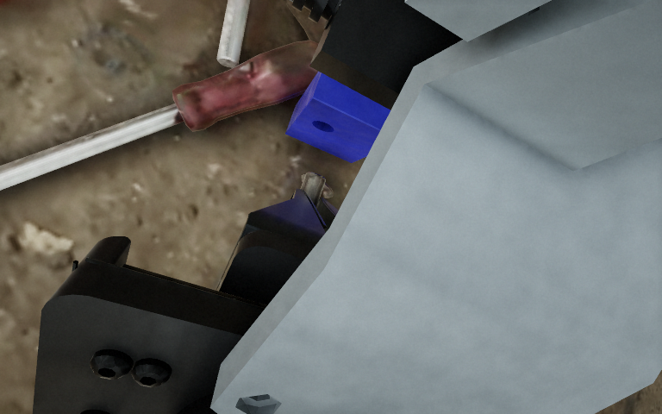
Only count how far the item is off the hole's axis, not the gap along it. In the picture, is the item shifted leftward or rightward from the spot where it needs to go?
It's shifted rightward.
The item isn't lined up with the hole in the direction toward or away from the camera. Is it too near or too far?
Too near
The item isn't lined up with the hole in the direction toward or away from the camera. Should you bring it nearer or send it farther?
Farther
